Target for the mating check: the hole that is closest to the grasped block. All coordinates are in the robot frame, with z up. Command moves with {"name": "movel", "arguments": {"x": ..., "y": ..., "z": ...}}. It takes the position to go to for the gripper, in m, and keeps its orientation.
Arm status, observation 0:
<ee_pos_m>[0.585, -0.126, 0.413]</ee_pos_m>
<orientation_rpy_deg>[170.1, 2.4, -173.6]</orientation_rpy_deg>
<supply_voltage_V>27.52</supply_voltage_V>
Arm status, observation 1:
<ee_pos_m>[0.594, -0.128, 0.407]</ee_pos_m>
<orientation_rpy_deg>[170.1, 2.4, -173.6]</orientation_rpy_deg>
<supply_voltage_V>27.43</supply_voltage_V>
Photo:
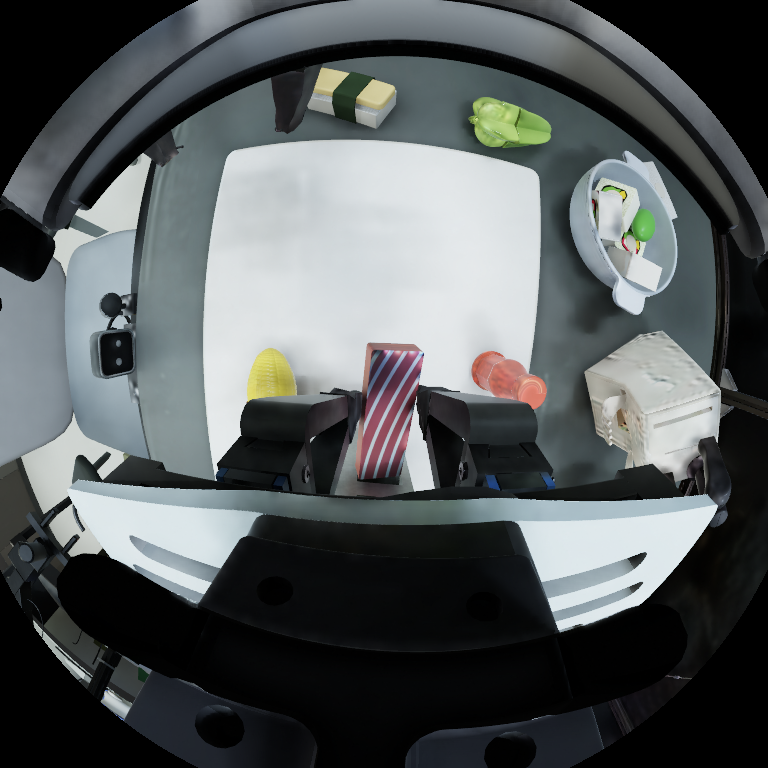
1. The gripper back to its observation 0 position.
{"name": "movel", "arguments": {"x": 0.585, "y": -0.126, "z": 0.413}}
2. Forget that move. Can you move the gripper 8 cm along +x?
{"name": "movel", "arguments": {"x": 0.674, "y": -0.128, "z": 0.407}}
